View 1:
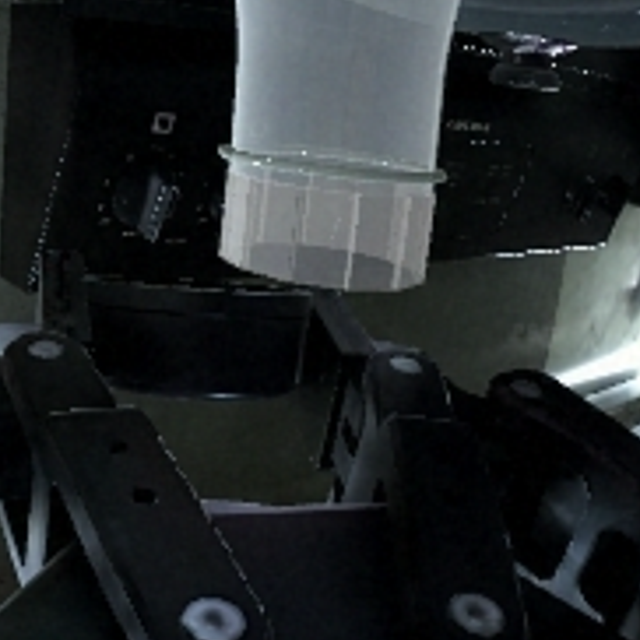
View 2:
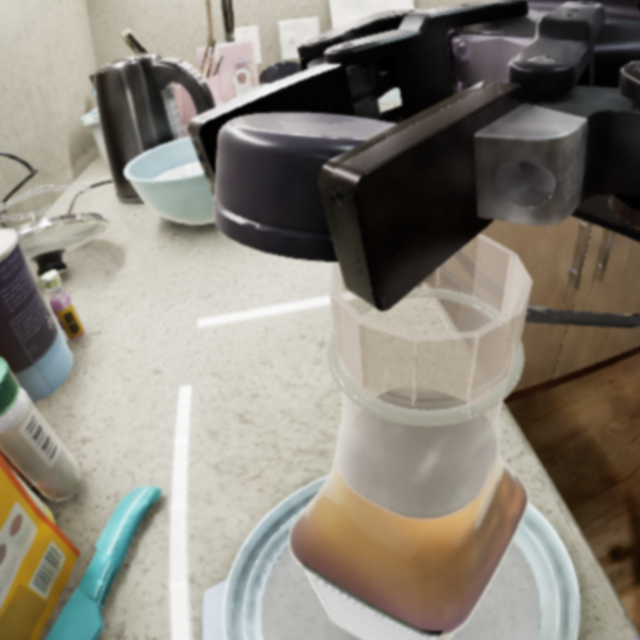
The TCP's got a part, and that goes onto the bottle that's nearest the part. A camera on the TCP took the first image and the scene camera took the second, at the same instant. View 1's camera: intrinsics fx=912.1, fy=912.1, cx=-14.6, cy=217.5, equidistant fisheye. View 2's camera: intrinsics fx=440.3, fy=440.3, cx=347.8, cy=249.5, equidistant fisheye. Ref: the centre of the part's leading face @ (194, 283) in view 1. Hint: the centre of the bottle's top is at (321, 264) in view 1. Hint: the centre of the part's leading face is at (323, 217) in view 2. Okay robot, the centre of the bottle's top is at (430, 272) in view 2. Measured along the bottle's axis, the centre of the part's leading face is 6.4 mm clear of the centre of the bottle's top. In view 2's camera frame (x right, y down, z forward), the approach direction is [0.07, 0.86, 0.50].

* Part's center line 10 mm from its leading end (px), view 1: (190, 340)
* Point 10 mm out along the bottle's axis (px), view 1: (313, 320)
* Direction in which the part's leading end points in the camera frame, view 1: [0.06, -1.00, 0.01]
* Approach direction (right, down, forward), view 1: [0.06, -0.98, -0.18]
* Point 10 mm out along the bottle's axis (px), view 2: (432, 221)
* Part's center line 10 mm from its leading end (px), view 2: (327, 165)
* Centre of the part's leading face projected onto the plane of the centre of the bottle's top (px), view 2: (327, 246)
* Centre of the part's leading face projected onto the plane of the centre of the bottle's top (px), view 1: (198, 247)
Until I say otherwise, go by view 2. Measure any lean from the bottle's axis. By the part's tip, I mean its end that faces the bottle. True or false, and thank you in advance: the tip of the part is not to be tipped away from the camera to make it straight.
False
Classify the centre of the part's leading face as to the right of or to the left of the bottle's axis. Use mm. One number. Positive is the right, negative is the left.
-18.8
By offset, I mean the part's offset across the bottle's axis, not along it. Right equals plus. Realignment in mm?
18.8 mm
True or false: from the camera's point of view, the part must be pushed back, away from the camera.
False
